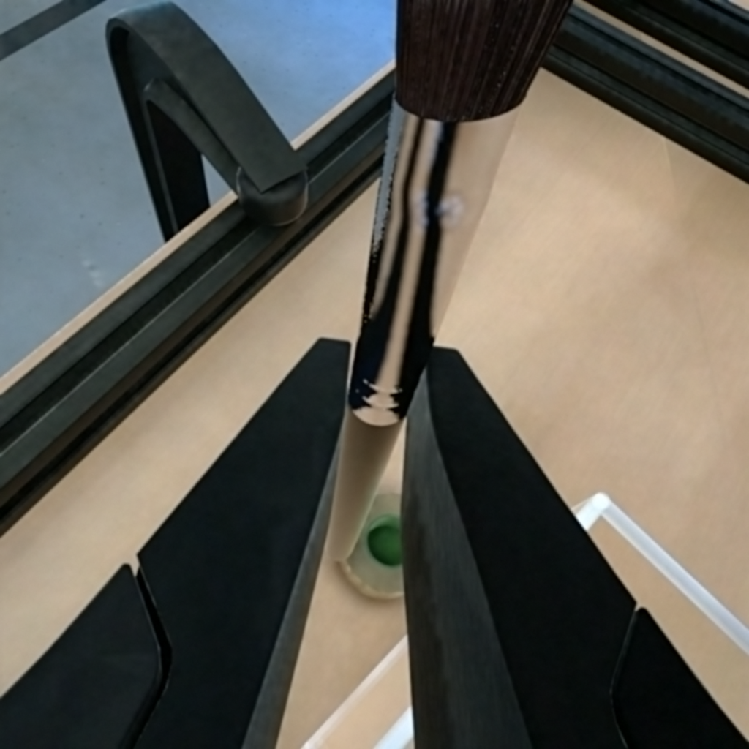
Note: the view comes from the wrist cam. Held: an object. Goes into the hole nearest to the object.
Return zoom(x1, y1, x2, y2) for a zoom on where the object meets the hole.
zoom(240, 430, 500, 690)
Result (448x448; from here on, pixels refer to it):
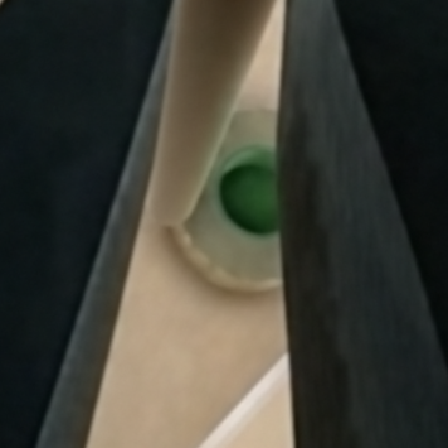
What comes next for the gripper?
Move the object 13.6 mm to the right and 2.8 mm toward the top of the picture. Then slide it straight in.
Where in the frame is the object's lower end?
[169, 203]
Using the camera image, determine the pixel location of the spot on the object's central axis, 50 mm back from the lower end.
[199, 95]
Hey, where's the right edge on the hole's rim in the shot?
[301, 192]
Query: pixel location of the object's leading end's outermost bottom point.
[168, 227]
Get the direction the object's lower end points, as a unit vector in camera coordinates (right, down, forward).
[-0.11, 0.47, 0.88]
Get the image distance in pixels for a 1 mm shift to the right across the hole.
6.7
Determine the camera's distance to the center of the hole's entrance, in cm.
15.7 cm
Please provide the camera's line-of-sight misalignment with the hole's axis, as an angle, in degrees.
14 degrees
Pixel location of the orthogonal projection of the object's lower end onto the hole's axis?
[264, 185]
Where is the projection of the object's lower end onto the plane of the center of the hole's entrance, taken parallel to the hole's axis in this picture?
[167, 208]
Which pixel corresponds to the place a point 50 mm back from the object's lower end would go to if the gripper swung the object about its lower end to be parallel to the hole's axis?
[203, 110]
